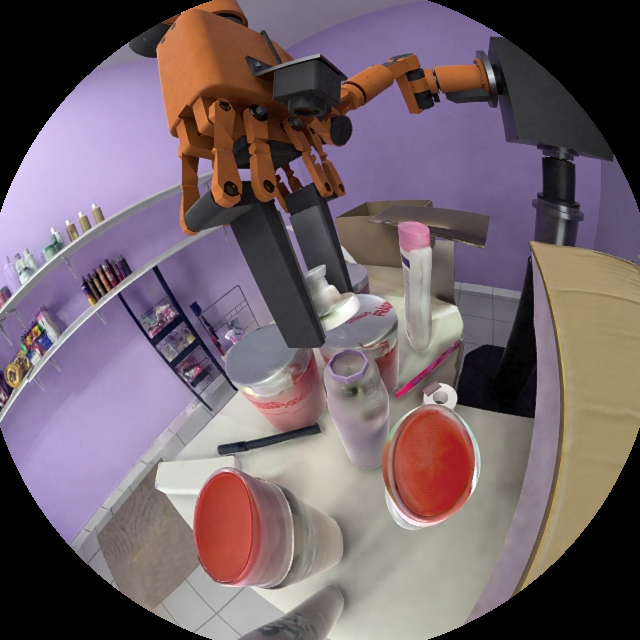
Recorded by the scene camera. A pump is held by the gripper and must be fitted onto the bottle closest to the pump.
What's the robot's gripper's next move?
Swing the pump's back end 14° to the right and 19° toward the viewer, pivoting on its leading end. Then guide it straight on.
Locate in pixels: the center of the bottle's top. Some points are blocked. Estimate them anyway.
(347, 362)
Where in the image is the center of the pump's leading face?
(335, 318)
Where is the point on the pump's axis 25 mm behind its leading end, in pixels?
(311, 277)
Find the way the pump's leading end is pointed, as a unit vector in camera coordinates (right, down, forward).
[0.50, 0.83, 0.25]
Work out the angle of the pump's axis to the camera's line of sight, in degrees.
74°
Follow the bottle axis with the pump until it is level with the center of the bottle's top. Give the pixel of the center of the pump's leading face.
(347, 362)
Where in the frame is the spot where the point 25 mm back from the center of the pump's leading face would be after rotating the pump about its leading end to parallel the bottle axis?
(323, 277)
